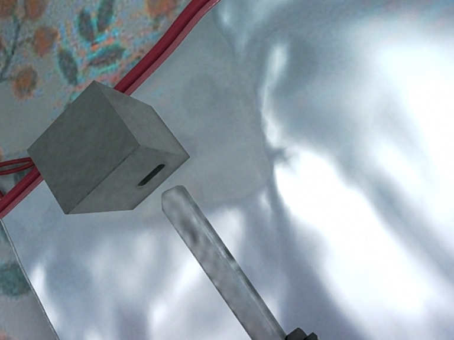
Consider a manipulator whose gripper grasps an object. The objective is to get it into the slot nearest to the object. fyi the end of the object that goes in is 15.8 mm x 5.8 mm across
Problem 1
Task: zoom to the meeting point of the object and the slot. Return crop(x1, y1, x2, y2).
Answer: crop(100, 120, 290, 310)
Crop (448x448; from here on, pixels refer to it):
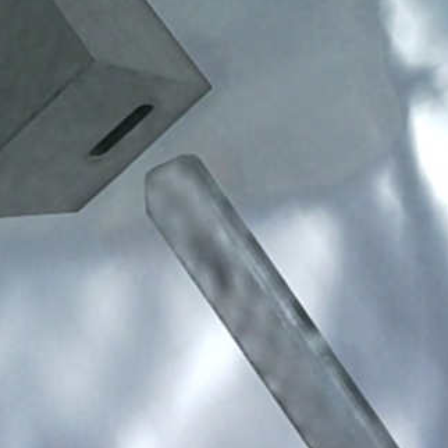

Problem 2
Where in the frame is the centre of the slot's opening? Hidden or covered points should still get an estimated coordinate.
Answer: (121, 130)

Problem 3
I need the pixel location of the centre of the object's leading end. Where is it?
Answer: (157, 165)

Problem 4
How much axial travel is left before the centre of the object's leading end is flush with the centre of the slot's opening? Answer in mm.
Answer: 9.9 mm

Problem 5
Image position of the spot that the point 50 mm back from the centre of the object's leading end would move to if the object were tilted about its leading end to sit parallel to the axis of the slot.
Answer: (302, 371)

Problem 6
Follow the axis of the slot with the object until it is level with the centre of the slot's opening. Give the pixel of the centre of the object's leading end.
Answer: (130, 127)

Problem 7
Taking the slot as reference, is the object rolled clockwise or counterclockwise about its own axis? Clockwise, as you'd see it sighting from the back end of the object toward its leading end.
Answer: counterclockwise

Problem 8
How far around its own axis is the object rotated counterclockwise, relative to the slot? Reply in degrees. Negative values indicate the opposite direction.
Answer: 5.9

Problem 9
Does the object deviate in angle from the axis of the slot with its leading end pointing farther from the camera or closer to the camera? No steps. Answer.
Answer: closer

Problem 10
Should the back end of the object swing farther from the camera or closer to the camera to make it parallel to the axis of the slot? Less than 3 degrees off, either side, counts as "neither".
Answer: neither

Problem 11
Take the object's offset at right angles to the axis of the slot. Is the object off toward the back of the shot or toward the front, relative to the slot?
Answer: Toward the back

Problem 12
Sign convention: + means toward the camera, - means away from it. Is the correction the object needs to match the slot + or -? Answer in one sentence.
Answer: The correction is +.
